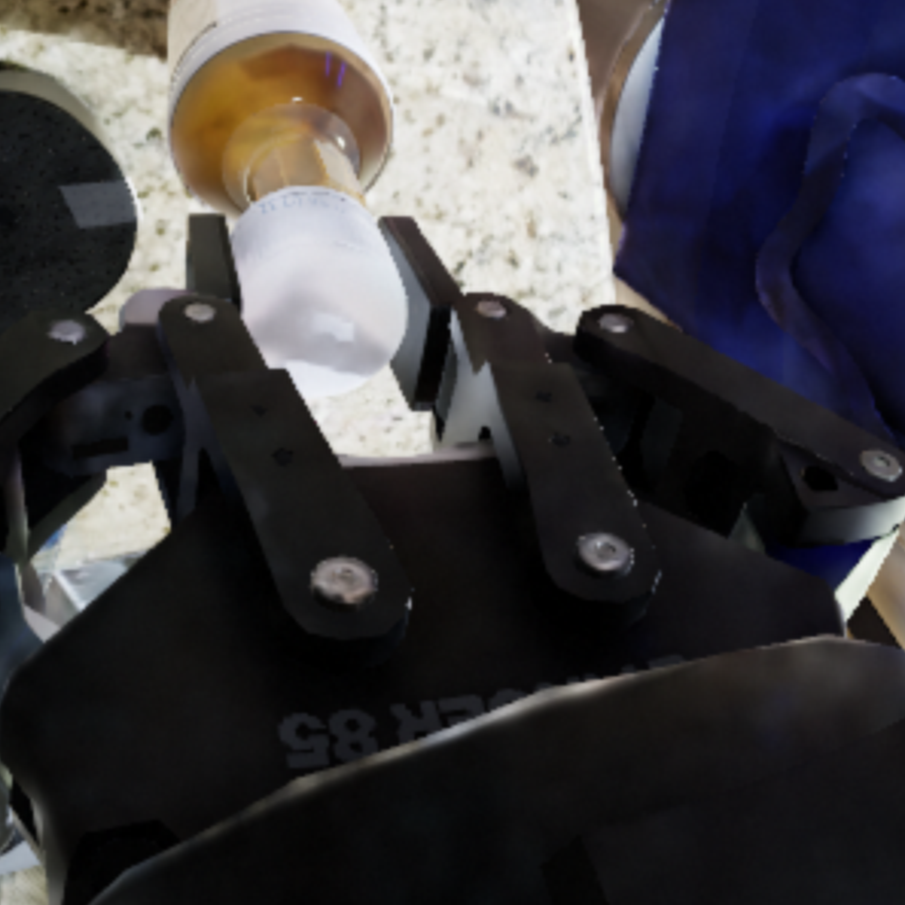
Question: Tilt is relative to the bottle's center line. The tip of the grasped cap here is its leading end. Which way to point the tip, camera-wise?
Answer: Toward the camera.
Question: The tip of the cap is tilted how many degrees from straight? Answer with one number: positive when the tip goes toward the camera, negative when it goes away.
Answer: -6.0°
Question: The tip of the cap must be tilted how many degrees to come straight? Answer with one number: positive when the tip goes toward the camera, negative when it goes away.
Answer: +6.0°
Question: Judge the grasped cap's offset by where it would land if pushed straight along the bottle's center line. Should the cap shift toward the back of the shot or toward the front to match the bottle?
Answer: Toward the back
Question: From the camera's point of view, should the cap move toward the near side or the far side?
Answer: Toward the far side.
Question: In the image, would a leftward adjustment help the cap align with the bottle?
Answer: No
